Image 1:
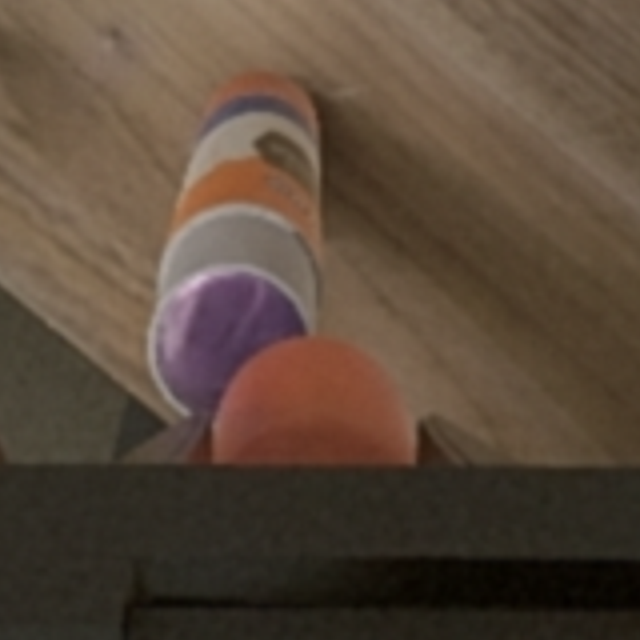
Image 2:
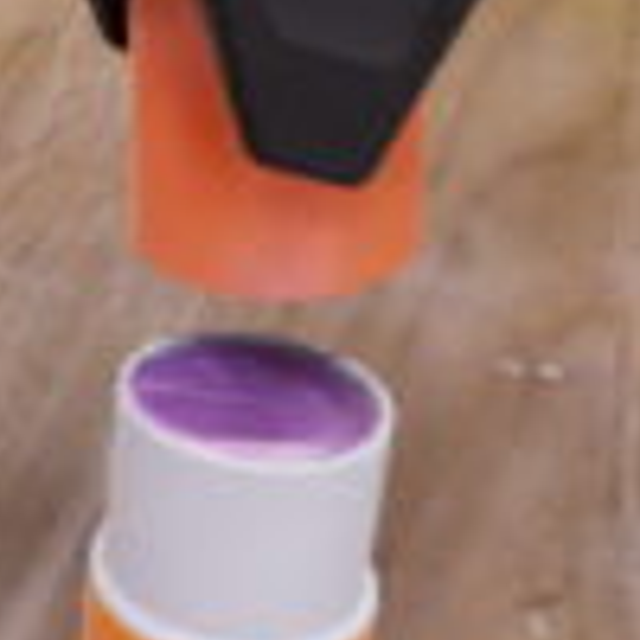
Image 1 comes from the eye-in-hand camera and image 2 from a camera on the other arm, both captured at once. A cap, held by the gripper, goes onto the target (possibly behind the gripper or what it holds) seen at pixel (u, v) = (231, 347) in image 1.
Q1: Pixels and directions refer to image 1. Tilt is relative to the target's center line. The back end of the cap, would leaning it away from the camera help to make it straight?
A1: Yes
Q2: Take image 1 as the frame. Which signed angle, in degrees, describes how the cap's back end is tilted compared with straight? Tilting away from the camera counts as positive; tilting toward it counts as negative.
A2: -7°
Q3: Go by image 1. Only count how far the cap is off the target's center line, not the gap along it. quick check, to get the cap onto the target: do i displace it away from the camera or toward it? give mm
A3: toward the camera, 6.4 mm
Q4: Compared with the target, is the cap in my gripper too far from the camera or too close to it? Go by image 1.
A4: It's too far from the camera.
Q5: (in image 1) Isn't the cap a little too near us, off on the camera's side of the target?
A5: No
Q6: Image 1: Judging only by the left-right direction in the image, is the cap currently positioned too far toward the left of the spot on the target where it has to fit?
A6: No
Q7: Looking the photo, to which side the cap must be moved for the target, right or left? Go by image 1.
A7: Left
